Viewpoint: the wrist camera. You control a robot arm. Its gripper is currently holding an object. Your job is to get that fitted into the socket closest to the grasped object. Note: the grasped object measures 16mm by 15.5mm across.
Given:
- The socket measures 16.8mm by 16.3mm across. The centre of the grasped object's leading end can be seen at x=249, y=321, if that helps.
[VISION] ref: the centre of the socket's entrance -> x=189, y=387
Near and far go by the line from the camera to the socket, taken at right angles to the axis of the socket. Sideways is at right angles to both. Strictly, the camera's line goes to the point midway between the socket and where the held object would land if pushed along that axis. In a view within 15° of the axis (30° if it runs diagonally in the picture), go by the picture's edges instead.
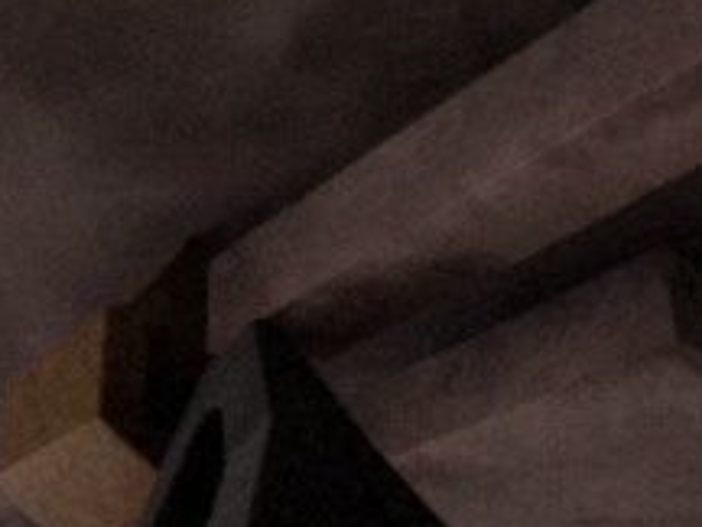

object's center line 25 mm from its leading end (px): x=361, y=254
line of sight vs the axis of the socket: 41°
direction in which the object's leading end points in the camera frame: [-0.60, 0.36, 0.71]
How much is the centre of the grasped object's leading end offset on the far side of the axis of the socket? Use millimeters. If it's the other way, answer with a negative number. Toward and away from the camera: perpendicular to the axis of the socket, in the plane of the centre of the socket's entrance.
5.8
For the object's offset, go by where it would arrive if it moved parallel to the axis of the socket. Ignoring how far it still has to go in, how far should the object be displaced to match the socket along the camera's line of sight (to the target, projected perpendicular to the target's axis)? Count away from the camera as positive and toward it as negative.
-5.8 mm
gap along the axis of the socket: 13.0 mm
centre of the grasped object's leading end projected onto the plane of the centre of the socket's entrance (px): x=199, y=351
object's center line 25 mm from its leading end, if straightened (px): x=361, y=255
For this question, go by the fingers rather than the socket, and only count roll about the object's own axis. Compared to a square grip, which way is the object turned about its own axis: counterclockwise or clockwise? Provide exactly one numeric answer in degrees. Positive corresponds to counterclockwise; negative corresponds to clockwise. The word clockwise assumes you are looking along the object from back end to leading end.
11
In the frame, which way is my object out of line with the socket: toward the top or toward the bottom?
top
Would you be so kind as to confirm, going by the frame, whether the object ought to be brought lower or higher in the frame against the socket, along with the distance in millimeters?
Lower, 4.2 mm
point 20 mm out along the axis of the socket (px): x=269, y=343
